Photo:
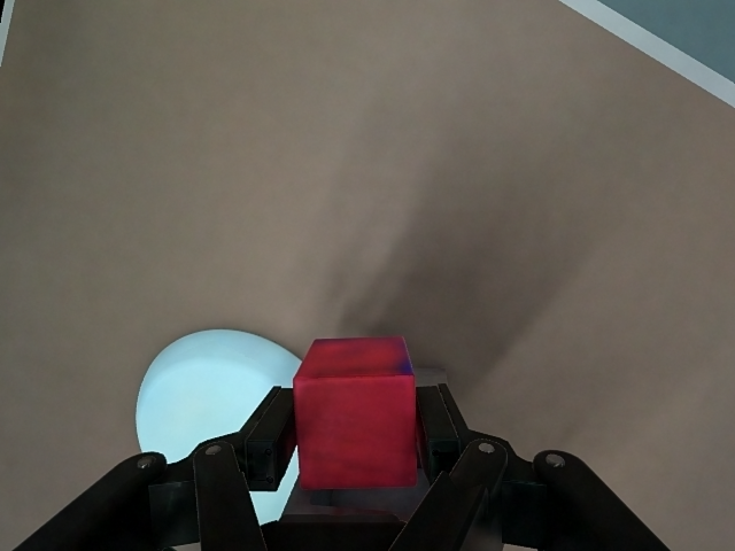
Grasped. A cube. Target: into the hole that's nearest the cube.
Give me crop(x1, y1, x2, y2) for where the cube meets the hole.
crop(150, 221, 480, 551)
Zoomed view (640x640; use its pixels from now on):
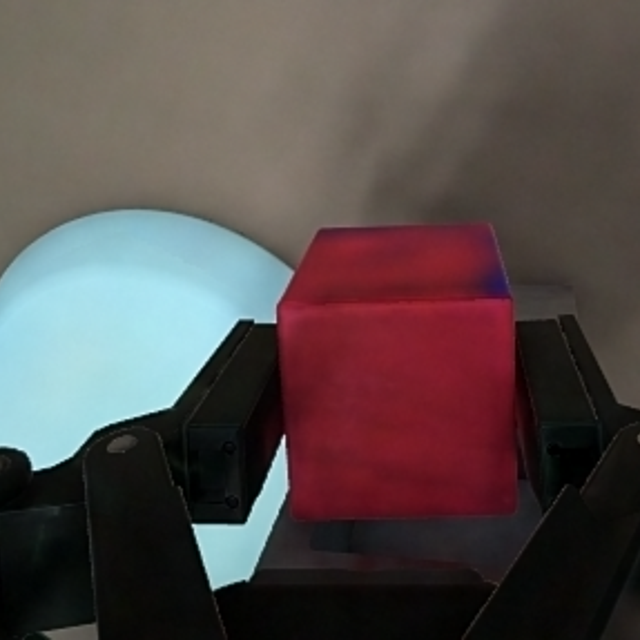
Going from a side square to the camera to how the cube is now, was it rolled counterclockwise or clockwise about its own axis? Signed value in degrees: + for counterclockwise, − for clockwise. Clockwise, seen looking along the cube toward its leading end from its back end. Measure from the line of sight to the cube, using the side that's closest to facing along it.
-4
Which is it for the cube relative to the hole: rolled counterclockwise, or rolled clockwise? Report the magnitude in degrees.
Counterclockwise, 7°
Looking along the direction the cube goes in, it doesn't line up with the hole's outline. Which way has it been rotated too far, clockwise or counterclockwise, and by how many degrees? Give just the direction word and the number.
counterclockwise 7
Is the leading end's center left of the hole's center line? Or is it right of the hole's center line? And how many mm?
Left, 7.8 mm
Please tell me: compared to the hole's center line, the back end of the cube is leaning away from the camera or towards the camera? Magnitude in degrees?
Away, 5°
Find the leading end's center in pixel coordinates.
x=408, y=446
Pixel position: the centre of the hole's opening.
x=440, y=463
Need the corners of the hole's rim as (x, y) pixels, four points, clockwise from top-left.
x=362, y=390, x=543, y=397, x=552, y=569, x=306, y=549
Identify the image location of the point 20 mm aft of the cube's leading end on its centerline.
x=404, y=371
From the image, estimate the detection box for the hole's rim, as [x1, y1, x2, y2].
[306, 390, 552, 569]
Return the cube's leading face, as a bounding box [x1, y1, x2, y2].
[289, 387, 519, 525]
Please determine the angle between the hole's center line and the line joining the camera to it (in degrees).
49°
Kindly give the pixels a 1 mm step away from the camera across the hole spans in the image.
3.0
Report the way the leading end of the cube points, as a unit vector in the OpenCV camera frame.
[0.04, 0.99, 0.13]
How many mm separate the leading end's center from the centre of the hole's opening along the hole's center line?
5.2 mm
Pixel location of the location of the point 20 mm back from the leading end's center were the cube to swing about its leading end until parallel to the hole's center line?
x=403, y=375
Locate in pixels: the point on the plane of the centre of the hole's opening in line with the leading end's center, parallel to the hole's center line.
x=409, y=463
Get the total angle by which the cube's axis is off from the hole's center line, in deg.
5°
